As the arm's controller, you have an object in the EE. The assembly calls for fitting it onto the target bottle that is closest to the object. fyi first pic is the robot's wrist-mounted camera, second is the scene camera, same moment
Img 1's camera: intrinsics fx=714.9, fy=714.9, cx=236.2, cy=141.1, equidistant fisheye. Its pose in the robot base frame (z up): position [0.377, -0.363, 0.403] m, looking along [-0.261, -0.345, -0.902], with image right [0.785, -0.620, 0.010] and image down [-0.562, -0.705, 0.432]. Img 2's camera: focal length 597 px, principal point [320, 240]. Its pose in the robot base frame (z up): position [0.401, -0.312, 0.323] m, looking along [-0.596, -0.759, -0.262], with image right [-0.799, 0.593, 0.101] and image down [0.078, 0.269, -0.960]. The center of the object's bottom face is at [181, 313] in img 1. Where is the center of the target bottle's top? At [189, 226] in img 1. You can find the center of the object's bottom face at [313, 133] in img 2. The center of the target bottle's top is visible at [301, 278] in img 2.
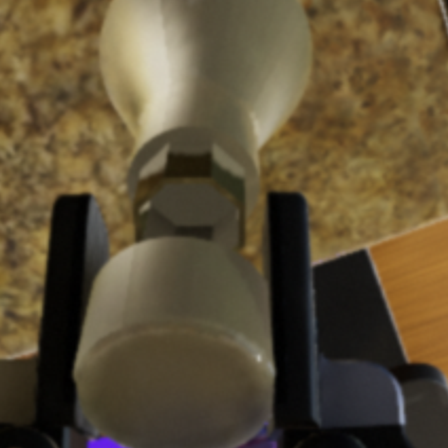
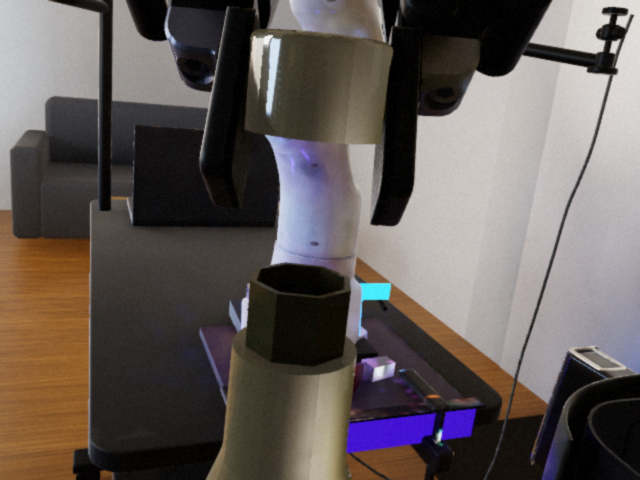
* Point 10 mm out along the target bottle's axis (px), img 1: [187, 253]
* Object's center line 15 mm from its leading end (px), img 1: [176, 376]
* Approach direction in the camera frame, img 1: [-0.01, -0.43, 0.90]
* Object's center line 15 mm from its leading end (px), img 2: [320, 61]
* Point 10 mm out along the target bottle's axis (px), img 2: [305, 238]
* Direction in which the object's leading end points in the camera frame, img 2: [-0.10, 0.96, 0.26]
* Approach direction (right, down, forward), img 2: [-0.10, 0.96, 0.26]
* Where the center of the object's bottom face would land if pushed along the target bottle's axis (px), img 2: [298, 285]
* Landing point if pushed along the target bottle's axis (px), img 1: [190, 206]

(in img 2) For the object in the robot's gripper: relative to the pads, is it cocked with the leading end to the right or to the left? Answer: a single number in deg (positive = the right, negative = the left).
0

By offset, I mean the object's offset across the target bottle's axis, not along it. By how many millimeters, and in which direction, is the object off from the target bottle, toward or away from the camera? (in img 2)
5 mm toward the camera

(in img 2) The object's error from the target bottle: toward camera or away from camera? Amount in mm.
Toward camera, 5 mm.

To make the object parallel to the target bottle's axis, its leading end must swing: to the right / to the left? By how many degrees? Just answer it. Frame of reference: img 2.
0°

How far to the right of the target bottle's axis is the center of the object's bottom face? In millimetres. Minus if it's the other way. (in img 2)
-1
